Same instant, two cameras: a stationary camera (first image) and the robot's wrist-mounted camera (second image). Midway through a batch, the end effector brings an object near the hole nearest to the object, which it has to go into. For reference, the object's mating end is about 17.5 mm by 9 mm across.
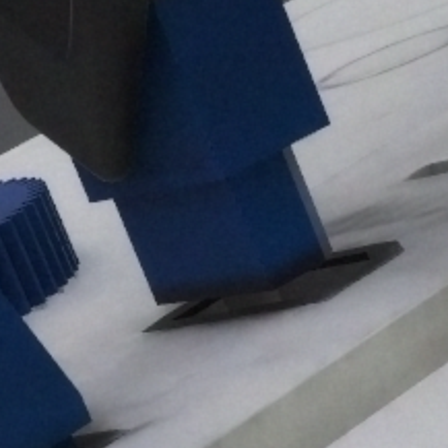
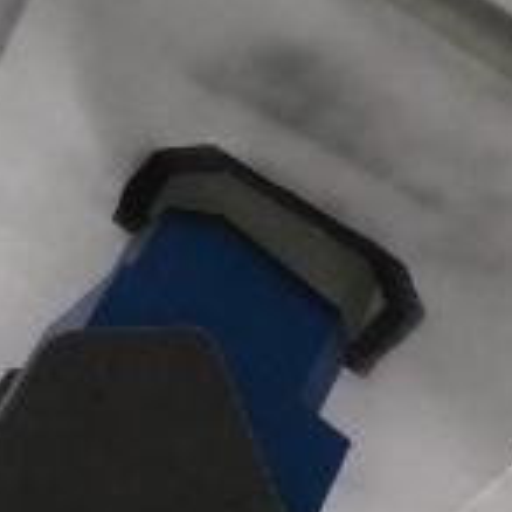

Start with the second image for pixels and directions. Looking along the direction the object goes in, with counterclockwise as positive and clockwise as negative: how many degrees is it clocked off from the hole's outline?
-10°

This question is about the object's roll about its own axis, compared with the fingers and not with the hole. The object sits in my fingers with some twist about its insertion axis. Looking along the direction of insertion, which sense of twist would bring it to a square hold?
Counterclockwise

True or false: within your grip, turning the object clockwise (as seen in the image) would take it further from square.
True

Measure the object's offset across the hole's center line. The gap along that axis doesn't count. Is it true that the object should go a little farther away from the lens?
No

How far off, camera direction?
2.6 mm too far from the camera.

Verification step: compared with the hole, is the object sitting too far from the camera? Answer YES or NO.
YES
